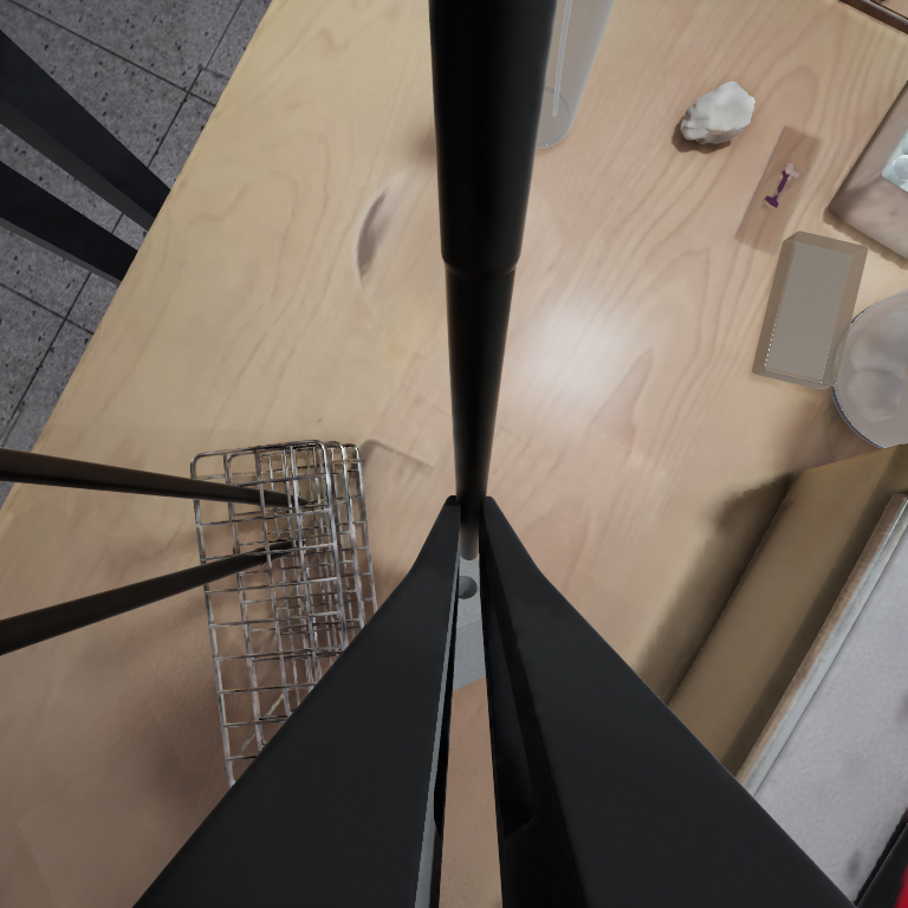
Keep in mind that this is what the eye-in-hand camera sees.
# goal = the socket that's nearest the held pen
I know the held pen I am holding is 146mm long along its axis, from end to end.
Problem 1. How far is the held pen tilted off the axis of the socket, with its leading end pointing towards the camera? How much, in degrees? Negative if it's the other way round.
-27
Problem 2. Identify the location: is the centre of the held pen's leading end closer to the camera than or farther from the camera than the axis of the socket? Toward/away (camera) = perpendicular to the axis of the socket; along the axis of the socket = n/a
closer
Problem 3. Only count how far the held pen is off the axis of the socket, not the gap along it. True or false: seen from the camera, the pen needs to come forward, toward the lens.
False
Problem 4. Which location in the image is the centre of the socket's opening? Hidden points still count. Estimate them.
(463,586)
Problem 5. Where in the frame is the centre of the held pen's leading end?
(468,550)
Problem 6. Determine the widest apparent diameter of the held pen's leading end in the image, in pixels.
21
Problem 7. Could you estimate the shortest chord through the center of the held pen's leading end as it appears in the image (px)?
20
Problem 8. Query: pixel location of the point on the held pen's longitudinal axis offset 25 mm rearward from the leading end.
(470,527)
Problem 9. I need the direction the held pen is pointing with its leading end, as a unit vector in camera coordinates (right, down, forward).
[0.02, 0.54, 0.84]
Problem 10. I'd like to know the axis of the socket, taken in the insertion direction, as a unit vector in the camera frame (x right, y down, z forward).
[0.01, 0.86, 0.51]
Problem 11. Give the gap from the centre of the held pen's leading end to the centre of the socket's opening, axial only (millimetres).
27
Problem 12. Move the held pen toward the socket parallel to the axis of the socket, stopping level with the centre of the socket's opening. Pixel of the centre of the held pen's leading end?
(468,596)
